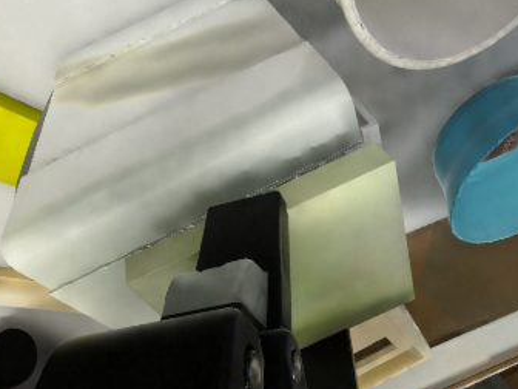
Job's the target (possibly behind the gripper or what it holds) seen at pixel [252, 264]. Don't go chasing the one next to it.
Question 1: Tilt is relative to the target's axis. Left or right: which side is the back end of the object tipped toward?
Left
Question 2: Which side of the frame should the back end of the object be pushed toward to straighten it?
Right
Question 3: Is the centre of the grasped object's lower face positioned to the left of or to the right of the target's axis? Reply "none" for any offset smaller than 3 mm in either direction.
right
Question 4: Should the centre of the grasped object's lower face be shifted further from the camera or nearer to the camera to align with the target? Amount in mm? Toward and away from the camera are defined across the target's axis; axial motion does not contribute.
further, 8.6 mm
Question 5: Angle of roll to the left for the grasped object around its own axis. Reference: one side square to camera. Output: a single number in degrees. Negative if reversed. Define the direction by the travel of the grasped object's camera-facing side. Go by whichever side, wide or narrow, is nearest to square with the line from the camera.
8
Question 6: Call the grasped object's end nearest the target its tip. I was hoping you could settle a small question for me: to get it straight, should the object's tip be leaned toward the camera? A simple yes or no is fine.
Yes
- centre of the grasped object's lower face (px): (286, 270)
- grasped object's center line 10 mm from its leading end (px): (295, 294)
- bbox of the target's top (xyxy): [36, 124, 401, 359]
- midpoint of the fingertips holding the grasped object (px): (292, 255)
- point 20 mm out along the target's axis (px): (266, 311)
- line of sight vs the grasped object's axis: 55°
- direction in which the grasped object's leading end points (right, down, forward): [-0.25, -0.58, 0.78]
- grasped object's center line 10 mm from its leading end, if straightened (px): (296, 295)
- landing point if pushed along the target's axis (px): (276, 241)
